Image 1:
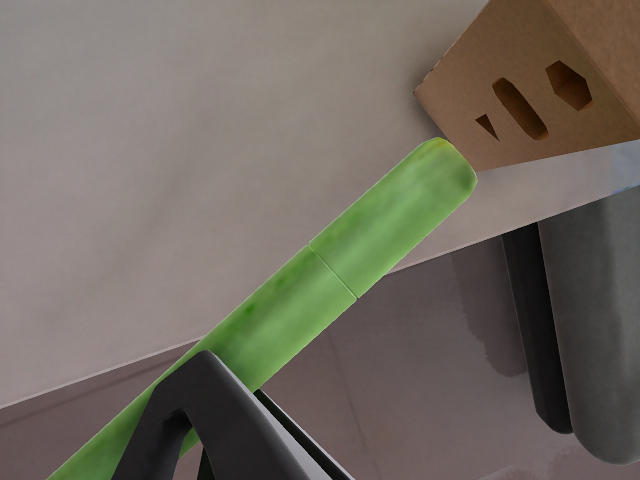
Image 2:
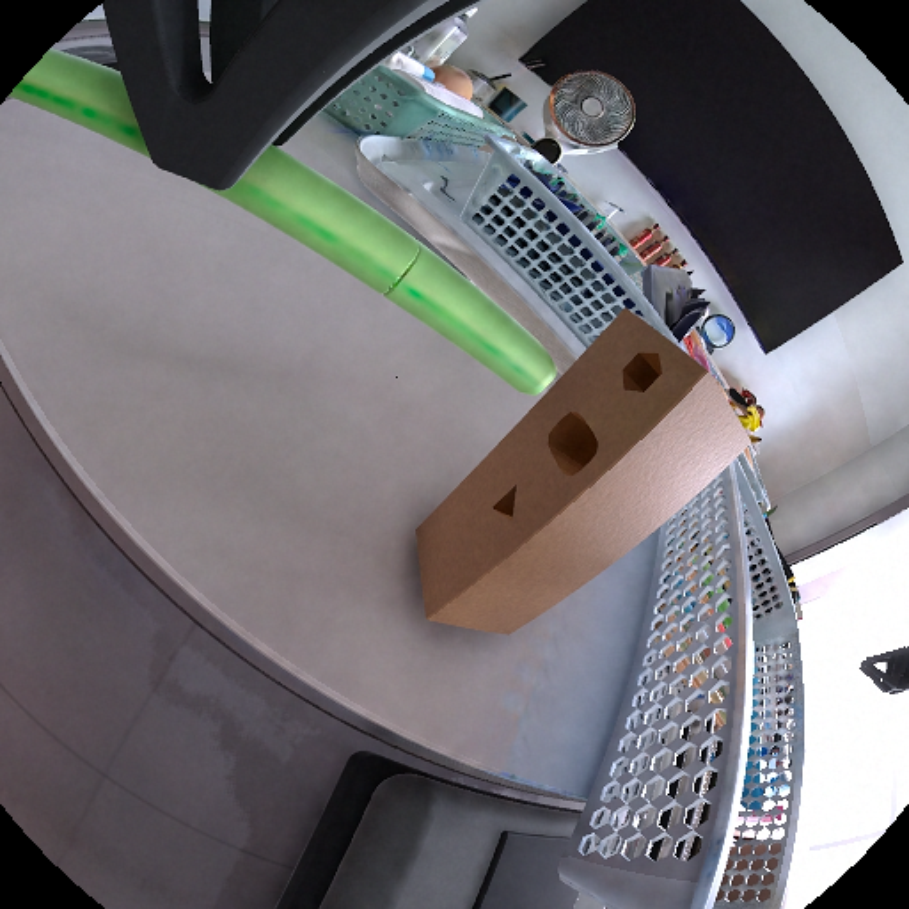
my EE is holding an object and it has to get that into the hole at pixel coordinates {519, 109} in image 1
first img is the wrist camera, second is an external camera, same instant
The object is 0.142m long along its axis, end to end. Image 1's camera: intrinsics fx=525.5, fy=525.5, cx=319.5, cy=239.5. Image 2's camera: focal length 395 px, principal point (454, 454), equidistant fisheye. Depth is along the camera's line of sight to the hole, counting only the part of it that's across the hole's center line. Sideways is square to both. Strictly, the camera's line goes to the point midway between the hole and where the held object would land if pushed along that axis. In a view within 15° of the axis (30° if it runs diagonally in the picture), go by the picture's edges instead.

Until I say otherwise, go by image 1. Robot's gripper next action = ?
Tilt the object's back end 3° up in the image and 3° farther from the camera, pivoting on its leading end. Move the object 0.0087 m farther from the camera. Then slide it straight in.
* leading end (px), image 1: (458, 157)
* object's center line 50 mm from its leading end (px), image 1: (290, 308)
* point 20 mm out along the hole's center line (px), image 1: (453, 163)
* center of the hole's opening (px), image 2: (571, 442)
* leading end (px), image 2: (538, 373)
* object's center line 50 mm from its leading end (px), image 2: (340, 225)
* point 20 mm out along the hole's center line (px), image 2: (515, 405)
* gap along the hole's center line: 0.0205 m
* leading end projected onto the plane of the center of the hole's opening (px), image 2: (593, 415)
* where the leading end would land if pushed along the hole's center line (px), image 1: (531, 98)
